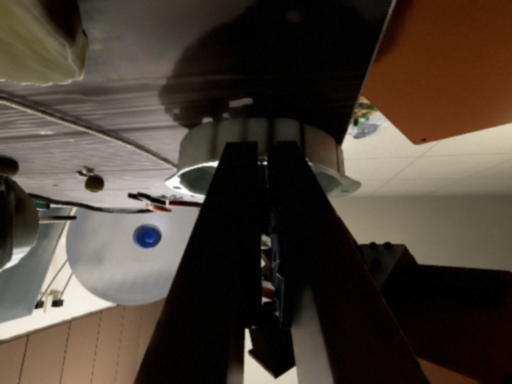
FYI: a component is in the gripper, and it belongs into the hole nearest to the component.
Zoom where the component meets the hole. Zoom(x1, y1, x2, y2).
zoom(190, 130, 320, 260)
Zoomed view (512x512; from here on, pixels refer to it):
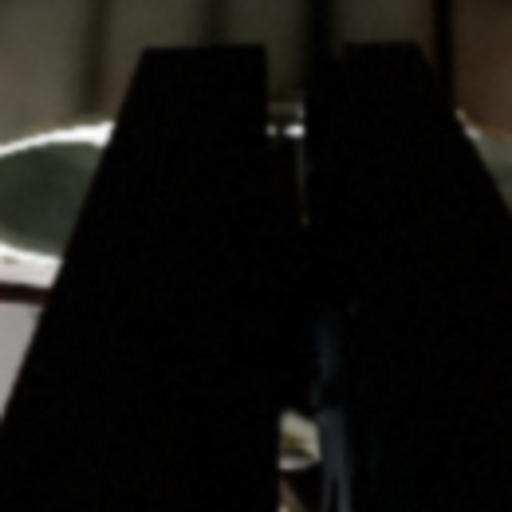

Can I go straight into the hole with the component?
Not yet. Swing the component's tail end 3 degrees left and 20 degrees to the far side, pivoting on its leading end. Then push it straight in.
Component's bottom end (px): [278, 140]
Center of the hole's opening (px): [279, 120]
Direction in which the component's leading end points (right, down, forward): [-0.02, -0.85, 0.53]
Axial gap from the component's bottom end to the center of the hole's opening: 2 mm
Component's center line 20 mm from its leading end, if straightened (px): [273, 359]
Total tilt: 20 degrees
